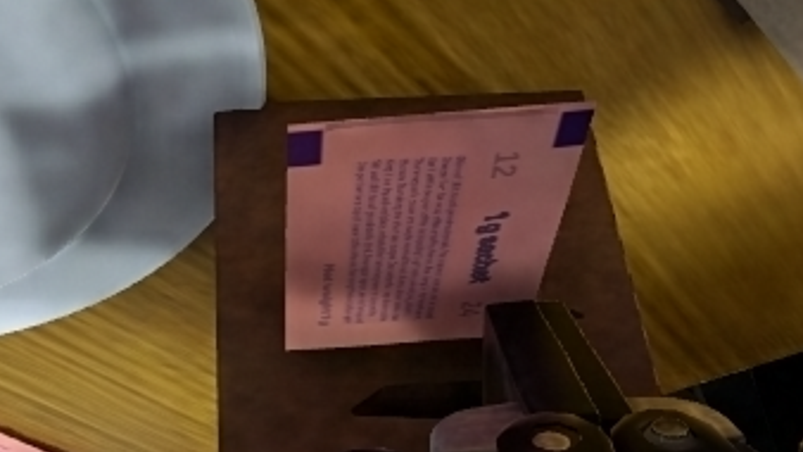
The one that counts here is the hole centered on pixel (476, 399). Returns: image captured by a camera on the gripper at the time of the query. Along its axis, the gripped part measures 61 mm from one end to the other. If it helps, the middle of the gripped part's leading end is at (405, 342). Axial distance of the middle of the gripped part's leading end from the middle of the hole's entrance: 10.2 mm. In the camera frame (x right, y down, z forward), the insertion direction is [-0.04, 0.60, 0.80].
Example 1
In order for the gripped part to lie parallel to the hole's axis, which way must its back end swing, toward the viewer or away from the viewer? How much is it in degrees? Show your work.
Leading end at (405, 342)
50 mm back along its center line: (437, 167)
If it were straight, that would be at (440, 132)
The difference has a component of 32.9 px toward the viewer
At about 7.08 px/mm, that's 32.9 / 7.08 = 4.6 mm
Its back end leans asin(4.6 / 50) = 5° that way, so its leading end points away from the viewer
So: away, 5°
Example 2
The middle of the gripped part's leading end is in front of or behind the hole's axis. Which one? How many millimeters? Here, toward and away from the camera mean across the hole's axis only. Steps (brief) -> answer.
Leading end at (405, 342), hole at (476, 399)
Gap along the axis ≈ 10.2 mm
Pushed straight in, it lands at (400, 373)
Its miss has a component of 6.6 px away from the viewer
Scale that way ≈ 5.94 px/mm
Offset = 6.6 / 5.94 = 1.1 mm
So: behind, 1.1 mm
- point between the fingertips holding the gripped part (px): (519, 358)
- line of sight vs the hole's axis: 26°
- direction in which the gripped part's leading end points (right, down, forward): [-0.03, 0.53, 0.85]
